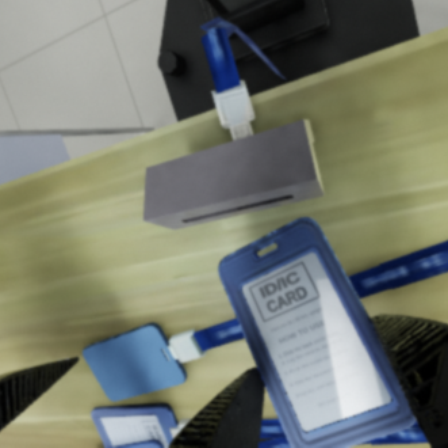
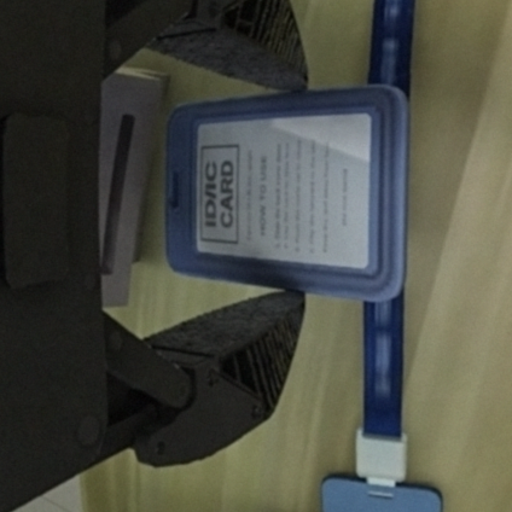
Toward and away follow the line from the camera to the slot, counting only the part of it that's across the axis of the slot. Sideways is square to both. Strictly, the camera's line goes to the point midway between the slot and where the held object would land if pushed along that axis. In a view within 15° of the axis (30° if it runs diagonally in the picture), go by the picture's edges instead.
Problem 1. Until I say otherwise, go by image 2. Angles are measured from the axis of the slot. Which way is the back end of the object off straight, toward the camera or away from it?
Away from the camera, by 4°.
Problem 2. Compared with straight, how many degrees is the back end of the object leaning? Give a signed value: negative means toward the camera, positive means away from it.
+4°
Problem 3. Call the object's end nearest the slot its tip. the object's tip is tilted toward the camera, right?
yes
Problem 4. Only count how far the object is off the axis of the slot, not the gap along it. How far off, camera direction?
10.8 mm too far from the camera.
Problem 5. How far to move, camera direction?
10.8 mm toward the camera.
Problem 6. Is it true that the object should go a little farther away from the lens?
No
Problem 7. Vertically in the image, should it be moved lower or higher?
Lower
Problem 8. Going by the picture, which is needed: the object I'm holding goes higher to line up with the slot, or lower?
lower
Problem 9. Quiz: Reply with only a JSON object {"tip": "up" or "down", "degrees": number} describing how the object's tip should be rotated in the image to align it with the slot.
{"tip": "up", "degrees": 20}
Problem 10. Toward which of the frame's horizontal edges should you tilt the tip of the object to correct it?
Toward the top edge
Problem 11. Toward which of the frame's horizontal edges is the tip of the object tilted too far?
Toward the bottom edge
